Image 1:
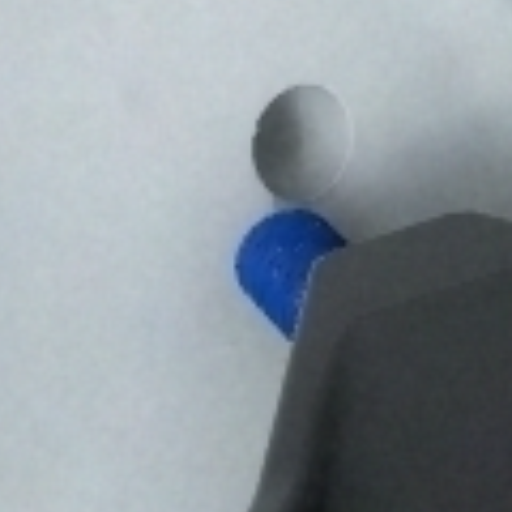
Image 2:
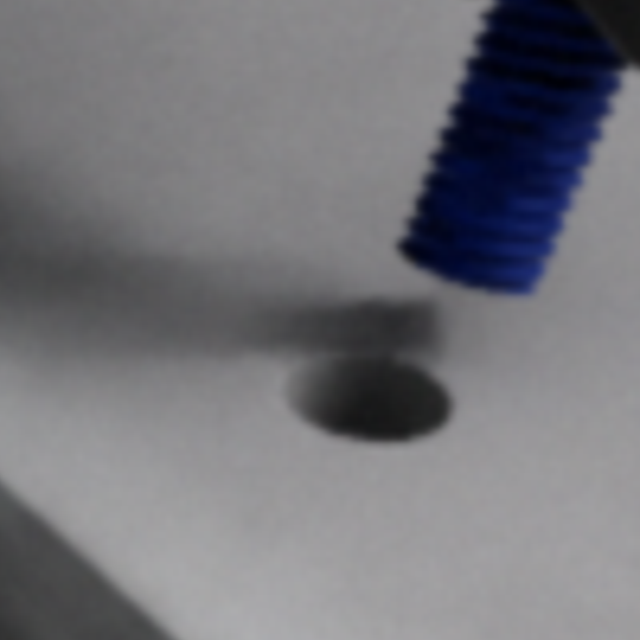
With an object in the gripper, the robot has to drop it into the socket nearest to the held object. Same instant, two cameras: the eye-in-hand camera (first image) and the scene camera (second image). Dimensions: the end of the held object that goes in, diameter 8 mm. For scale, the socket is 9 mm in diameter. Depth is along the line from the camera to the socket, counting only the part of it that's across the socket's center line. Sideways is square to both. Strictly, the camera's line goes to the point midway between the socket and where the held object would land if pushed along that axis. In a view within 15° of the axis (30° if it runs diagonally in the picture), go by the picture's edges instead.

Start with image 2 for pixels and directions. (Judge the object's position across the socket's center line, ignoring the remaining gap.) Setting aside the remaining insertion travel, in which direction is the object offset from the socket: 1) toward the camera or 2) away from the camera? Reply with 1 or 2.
2
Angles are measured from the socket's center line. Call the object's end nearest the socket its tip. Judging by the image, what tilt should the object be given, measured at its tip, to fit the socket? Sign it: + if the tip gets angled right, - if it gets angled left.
6°
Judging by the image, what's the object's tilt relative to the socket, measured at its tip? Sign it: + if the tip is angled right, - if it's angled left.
-6°
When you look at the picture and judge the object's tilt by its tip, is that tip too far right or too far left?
The tip is too far left.
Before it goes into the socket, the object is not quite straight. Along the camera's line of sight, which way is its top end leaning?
Away from the camera
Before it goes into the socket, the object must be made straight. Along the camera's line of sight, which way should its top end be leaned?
Toward the camera
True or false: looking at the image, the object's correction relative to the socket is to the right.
False
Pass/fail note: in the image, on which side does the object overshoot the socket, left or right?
Right
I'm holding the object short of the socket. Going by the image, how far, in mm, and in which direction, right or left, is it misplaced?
3.5 mm, right
